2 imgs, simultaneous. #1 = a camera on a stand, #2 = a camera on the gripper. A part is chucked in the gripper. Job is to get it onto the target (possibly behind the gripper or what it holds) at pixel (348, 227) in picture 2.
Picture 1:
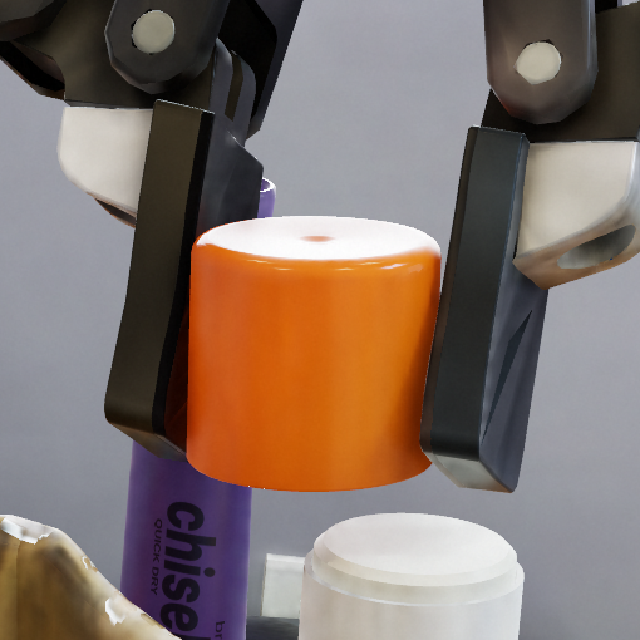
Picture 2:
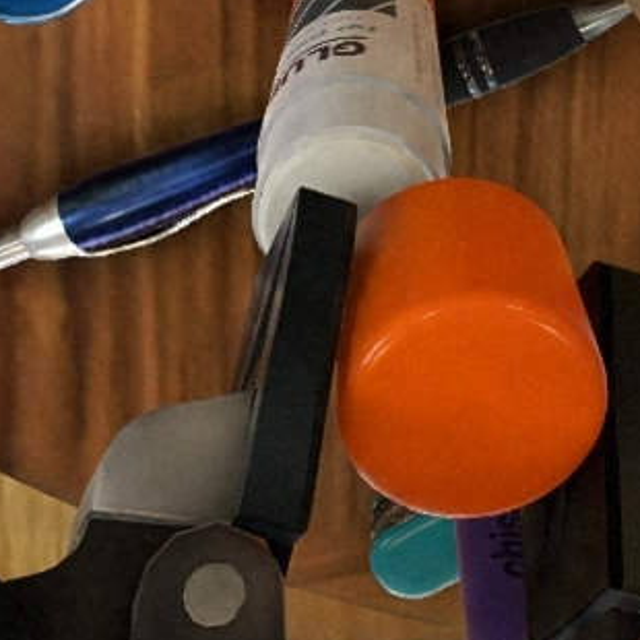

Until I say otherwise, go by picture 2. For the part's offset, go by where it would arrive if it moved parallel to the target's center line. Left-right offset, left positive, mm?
-12 mm
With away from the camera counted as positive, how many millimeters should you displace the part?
-3 mm
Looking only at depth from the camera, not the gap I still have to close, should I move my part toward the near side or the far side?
Toward the near side.
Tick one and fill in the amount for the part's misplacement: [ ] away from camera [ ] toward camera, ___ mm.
Away from camera, 3 mm
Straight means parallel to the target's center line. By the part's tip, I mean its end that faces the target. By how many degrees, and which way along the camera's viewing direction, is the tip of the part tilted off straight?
3° toward the camera
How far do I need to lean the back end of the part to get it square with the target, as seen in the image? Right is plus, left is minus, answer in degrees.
-3°
